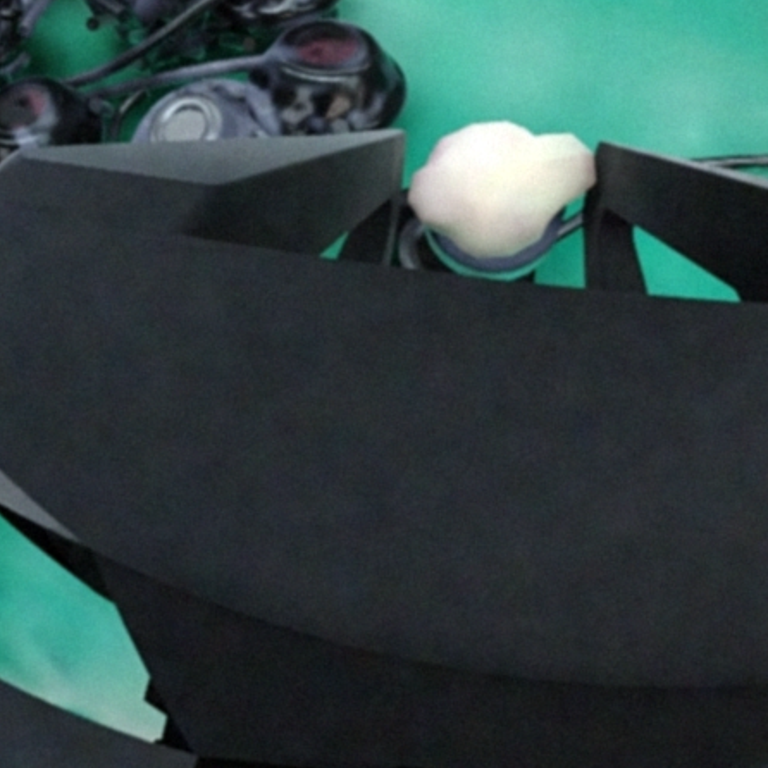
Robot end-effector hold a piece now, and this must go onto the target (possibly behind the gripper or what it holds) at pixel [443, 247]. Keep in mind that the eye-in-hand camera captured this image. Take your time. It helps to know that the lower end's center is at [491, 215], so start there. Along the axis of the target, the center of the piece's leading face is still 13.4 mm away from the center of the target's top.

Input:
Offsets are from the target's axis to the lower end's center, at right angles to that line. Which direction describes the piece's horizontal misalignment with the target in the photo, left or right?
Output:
Right
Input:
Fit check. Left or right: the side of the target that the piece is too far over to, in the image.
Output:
Right
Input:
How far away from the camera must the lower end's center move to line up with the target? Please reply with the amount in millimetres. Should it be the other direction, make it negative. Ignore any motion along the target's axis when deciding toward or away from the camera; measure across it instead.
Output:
-2.7
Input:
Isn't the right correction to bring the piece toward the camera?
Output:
Yes
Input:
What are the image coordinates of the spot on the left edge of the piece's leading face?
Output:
[423, 204]
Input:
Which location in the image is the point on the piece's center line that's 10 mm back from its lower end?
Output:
[496, 192]
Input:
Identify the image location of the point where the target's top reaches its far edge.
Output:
[450, 205]
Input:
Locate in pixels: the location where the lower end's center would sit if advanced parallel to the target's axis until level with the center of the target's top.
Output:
[485, 241]
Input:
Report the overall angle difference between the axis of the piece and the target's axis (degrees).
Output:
1.0
